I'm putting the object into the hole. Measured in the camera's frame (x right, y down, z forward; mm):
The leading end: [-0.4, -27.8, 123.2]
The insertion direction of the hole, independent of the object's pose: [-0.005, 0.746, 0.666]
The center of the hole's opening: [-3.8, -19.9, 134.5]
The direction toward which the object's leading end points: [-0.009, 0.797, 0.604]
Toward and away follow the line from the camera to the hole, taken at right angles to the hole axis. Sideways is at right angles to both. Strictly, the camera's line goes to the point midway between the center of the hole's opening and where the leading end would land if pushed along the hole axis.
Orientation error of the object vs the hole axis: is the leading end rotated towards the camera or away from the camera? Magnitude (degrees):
towards, 4.6 degrees
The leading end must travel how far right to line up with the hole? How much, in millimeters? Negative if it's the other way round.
-3.3
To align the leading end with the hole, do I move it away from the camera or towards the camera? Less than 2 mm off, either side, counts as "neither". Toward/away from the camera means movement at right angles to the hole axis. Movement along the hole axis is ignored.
away
